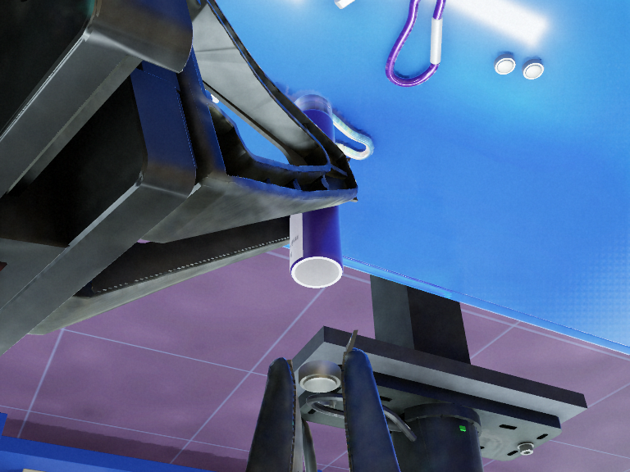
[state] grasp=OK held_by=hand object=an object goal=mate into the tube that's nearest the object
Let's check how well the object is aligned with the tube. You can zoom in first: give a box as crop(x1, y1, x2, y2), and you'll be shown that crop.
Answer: crop(170, 160, 470, 460)
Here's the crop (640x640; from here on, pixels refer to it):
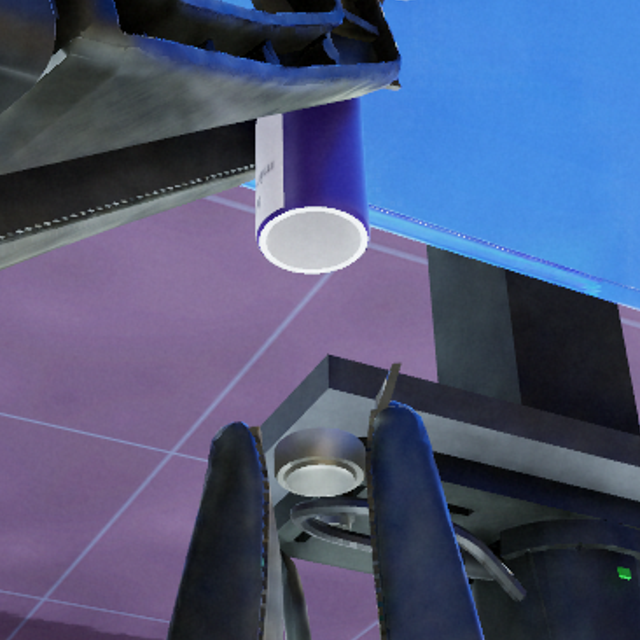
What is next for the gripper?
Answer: Shift the object 6.6 mm to the far side. Then push it straight in.
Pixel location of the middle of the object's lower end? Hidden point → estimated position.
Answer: (319, 448)
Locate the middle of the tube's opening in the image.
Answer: (313, 240)
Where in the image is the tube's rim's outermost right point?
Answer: (361, 239)
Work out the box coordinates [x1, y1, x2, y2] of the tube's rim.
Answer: [266, 210, 360, 268]
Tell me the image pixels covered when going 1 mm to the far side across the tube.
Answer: 5.4
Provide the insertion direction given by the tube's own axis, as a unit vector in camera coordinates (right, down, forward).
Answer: [-0.01, -0.77, 0.64]
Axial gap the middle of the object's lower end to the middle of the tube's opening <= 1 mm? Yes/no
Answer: no
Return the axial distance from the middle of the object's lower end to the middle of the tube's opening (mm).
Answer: 29.9
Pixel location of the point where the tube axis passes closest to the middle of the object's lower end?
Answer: (318, 481)
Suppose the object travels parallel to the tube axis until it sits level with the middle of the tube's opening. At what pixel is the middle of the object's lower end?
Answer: (314, 203)
